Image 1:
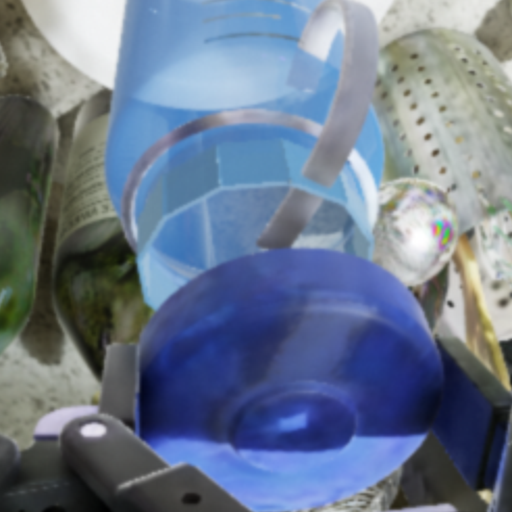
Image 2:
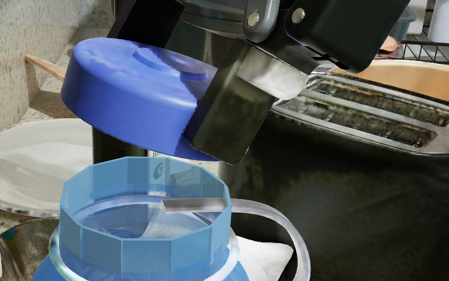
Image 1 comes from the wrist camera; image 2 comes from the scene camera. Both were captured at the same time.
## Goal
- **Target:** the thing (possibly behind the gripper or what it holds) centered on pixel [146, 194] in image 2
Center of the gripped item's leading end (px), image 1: (284, 366)
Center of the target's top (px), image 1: (256, 272)
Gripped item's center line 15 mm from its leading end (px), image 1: (294, 409)
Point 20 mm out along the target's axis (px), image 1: (263, 330)
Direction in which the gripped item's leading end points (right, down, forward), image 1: [-0.04, -0.54, 0.84]
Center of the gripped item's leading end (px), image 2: (156, 120)
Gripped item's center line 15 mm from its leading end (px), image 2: (166, 82)
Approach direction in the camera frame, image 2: [-0.06, 0.90, 0.43]
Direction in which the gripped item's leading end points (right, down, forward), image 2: [-0.28, 0.92, 0.29]
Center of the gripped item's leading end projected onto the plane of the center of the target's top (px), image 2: (154, 197)
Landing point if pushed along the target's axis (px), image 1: (270, 268)
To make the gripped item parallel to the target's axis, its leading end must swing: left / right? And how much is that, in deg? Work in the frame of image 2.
13° right
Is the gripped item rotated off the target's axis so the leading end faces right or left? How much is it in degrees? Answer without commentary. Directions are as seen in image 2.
13° left
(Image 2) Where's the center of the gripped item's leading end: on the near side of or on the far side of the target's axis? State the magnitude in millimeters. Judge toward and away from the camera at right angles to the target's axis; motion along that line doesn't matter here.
2.7 mm to the near side
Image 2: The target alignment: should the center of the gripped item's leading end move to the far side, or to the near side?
Far side
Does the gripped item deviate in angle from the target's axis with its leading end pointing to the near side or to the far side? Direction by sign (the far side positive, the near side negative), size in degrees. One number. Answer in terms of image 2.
-6
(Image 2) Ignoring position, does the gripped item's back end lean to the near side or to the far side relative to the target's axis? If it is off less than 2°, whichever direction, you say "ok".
Far side
